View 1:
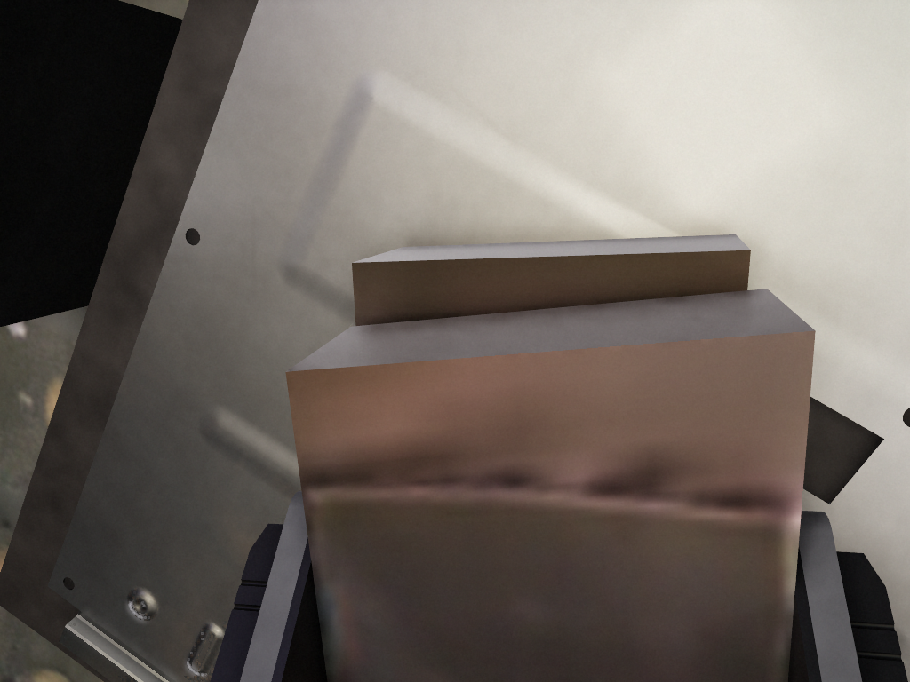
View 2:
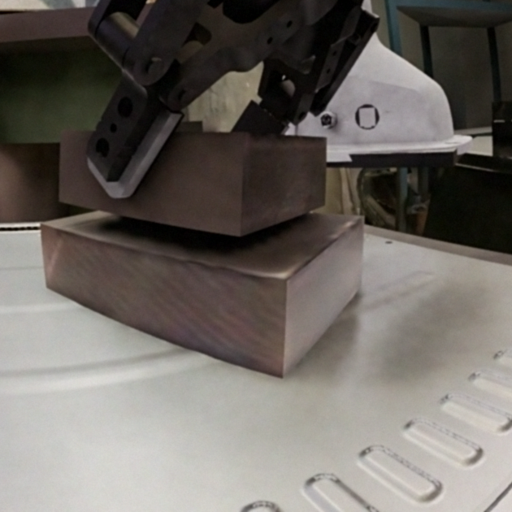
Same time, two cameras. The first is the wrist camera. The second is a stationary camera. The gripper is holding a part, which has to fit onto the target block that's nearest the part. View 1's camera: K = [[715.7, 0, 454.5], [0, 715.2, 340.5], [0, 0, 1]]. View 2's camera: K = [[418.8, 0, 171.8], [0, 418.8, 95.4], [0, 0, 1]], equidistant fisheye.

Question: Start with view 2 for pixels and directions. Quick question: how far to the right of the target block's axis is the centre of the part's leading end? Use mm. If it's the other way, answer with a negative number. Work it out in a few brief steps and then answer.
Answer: Leading end at (189, 206), target block at (196, 225)
Gap along the axis ≈ 6.4 mm
Pushed straight on, it lands at (190, 221)
Its miss has a component of 5.5 px left
Scale that way ≈ 2.45 px/mm
Offset = 5.5 / 2.45 = 2.2 mm
Answer: -2.2
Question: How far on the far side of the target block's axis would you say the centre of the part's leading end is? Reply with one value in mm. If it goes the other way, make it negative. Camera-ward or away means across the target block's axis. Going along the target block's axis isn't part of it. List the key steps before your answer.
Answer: View 2: leading end at (189, 206), target block at (196, 225)
View 1: leading end at (550, 519), target block at (536, 529)
Let g be the gap along the axis, d the offset away from view 2's camera, and s the offset to the right in view 2
s ≈ -2.2 mm
In view 2 it looks 7.9 mm out along the axis: 0.97 g + 0.24 d = 7.9
In view 1 it looks -2.9 mm out along the axis: 0.5 g - 0.73 d + 0.48 s = -2.9
Solving: g = 6.4 mm, d = 6.9 mm
Answer: +6.9
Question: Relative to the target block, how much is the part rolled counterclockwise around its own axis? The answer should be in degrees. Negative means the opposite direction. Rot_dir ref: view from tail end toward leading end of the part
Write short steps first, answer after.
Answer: Across its leading end, its midline runs from (115, 194) to (291, 218)
Matched to the target block, that would run from (116, 194) to (290, 218)
So it's rolled about 1° counterclockwise
Answer: +1
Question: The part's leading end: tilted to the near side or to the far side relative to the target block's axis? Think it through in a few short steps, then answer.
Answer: If it were straight, the part would be seen about 79° from end-on
It's seen about 81° from end-on
Its tail end leans 81 - 79 = 2° to the far side, so its leading end points to the near side
Answer: Near side
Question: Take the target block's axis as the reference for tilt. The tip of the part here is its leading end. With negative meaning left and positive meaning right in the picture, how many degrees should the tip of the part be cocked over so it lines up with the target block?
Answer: 4°
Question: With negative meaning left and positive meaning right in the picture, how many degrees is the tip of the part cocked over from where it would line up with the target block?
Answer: -4°
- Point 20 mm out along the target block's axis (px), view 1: (516, 582)
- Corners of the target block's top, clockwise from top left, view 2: (35, 222), (155, 197), (366, 214), (287, 281)
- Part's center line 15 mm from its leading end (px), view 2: (190, 170)
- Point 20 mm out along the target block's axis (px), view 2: (194, 176)
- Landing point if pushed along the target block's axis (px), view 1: (555, 505)
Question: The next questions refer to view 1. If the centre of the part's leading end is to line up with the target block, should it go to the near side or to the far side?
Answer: Far side
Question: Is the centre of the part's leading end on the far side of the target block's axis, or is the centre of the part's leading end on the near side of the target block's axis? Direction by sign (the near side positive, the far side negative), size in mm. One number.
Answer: +7.0
